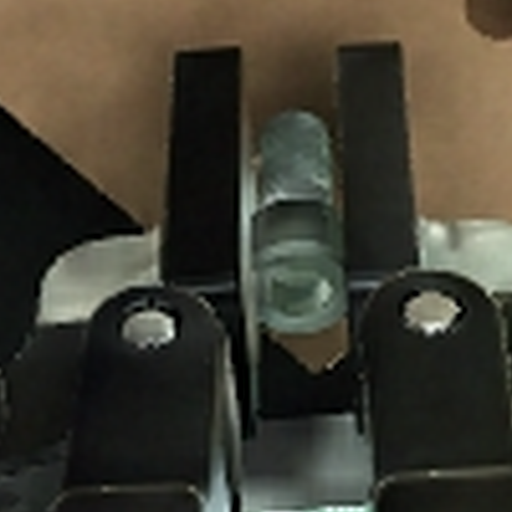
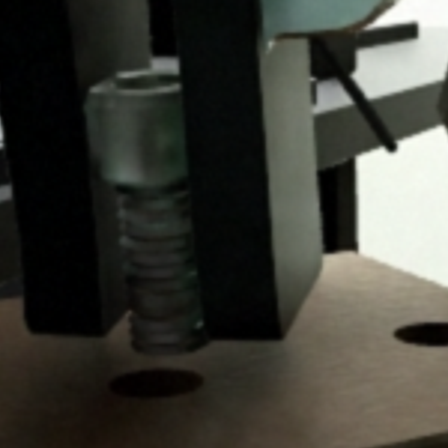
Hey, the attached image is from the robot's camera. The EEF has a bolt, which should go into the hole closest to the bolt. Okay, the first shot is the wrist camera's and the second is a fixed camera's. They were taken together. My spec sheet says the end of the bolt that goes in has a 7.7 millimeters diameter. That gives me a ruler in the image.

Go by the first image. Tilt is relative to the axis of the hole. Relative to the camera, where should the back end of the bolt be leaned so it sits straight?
Toward the camera
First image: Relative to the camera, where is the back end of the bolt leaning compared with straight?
Away from the camera
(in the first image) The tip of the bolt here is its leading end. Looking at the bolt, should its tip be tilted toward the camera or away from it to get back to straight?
away
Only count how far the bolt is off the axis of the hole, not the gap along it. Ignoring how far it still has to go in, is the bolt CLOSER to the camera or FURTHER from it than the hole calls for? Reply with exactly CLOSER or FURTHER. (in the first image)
CLOSER
